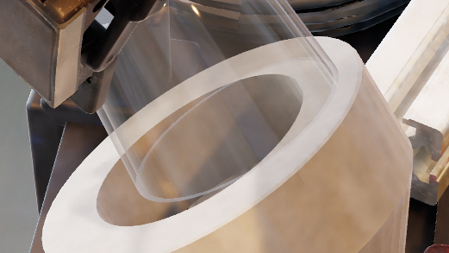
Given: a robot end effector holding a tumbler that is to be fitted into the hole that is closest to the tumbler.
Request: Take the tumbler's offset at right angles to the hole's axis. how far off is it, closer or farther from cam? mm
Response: closer, 11.8 mm
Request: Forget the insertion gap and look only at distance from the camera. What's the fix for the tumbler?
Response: Move it away from the camera.
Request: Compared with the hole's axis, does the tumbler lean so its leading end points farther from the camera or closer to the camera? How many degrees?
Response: 1° closer
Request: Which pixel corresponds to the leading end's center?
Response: (236, 127)
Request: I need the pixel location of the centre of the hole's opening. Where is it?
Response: (198, 148)
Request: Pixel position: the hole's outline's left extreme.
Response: (97, 213)
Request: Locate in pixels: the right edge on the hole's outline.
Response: (299, 82)
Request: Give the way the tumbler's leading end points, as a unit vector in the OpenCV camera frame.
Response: [0.49, 0.77, 0.40]
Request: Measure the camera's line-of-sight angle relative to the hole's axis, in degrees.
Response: 67
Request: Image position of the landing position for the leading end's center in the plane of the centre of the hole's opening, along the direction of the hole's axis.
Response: (241, 136)
